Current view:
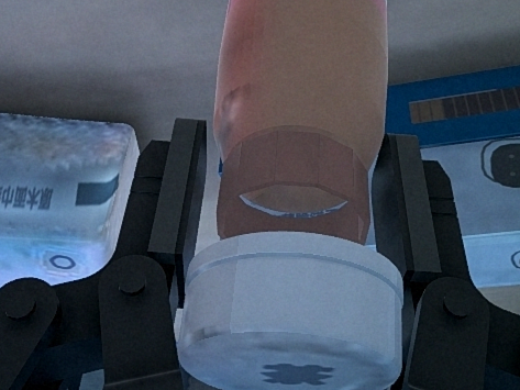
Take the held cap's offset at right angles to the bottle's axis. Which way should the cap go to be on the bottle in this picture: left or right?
left
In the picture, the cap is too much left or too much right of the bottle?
Too much right
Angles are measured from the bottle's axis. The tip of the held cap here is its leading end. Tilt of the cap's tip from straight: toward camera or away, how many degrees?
Toward, 5°
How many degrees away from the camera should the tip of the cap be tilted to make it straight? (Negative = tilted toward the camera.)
5°
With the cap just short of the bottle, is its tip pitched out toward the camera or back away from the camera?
Out toward the camera
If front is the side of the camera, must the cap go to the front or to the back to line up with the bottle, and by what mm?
To the back, 11.4 mm.
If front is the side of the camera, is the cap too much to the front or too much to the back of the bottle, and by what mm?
Too much to the front, 11.4 mm.
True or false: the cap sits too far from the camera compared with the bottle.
False
